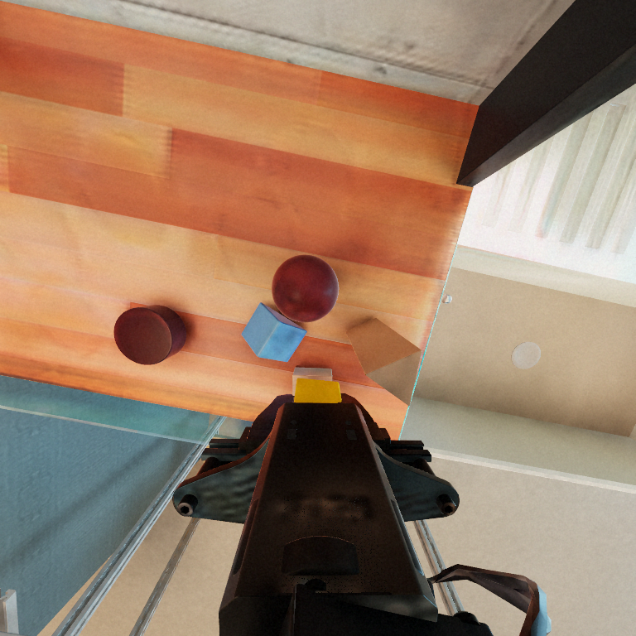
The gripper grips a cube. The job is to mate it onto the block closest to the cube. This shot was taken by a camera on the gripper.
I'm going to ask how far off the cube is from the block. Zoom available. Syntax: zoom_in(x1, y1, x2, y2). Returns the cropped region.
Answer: zoom_in(280, 330, 380, 430)
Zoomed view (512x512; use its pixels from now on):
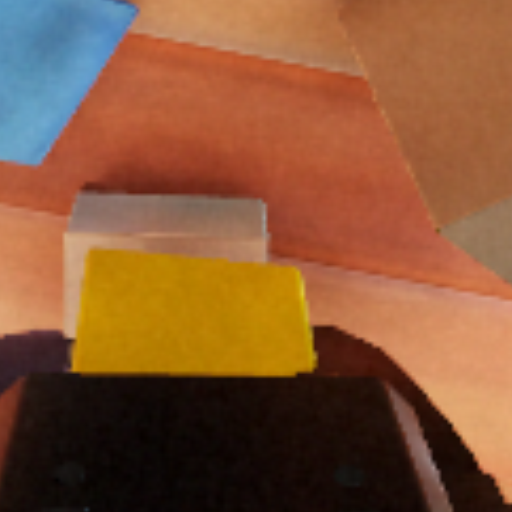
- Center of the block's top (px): (163, 329)
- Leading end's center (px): (181, 339)
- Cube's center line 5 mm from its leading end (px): (181, 365)
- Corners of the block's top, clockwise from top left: (63, 230), (270, 238), (260, 425), (61, 417)
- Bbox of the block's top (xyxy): [61, 230, 270, 425]
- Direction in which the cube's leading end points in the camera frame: [-0.01, -0.36, 0.93]
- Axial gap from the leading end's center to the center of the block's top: 6 mm
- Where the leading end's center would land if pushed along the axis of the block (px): (182, 317)

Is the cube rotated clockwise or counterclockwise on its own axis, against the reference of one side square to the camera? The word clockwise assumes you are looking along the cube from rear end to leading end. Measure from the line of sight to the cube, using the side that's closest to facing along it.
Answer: Clockwise

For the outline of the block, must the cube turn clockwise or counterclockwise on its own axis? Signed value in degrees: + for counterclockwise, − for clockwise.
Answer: +5

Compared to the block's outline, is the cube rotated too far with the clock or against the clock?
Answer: with

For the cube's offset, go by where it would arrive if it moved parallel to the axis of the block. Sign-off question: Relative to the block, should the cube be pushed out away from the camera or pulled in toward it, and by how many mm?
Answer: Out away from the camera, 2 mm

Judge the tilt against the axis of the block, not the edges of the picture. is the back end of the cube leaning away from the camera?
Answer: yes

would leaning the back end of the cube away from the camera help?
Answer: no
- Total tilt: 11 deg
